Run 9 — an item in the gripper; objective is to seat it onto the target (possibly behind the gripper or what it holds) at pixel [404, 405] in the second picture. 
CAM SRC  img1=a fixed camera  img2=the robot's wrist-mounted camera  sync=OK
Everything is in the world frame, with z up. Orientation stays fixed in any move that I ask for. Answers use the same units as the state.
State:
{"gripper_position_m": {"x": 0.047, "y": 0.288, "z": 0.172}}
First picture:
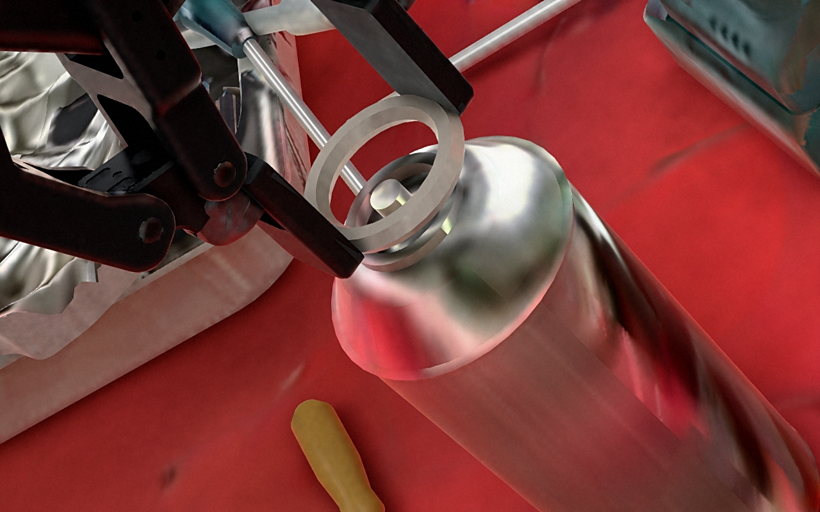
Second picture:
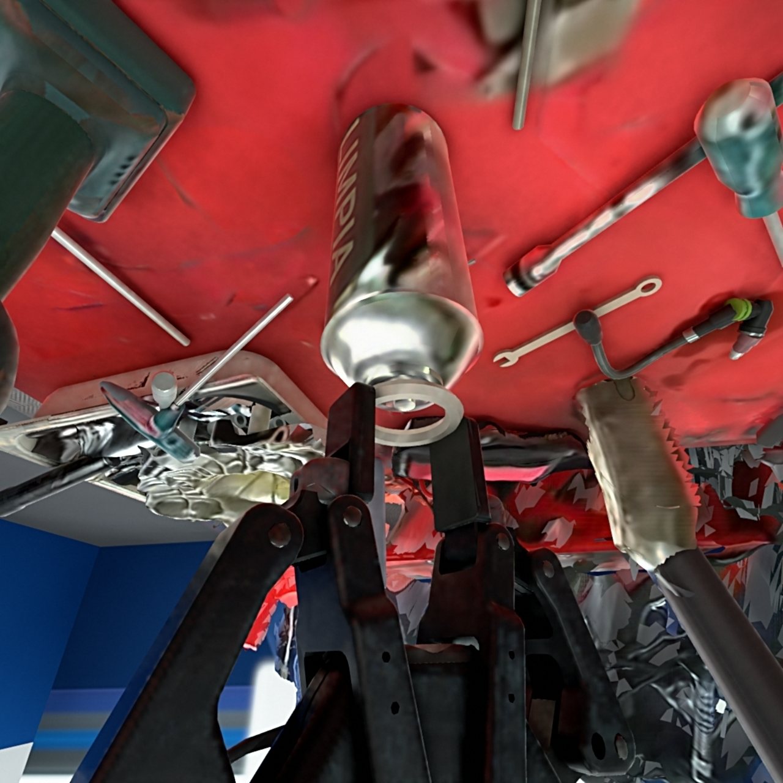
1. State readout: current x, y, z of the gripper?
{"x": 0.047, "y": 0.288, "z": 0.172}
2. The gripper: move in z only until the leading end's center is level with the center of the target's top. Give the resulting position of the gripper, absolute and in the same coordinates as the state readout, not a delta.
{"x": 0.047, "y": 0.288, "z": 0.168}
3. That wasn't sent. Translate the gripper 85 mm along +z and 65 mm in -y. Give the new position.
{"x": 0.047, "y": 0.223, "z": 0.257}
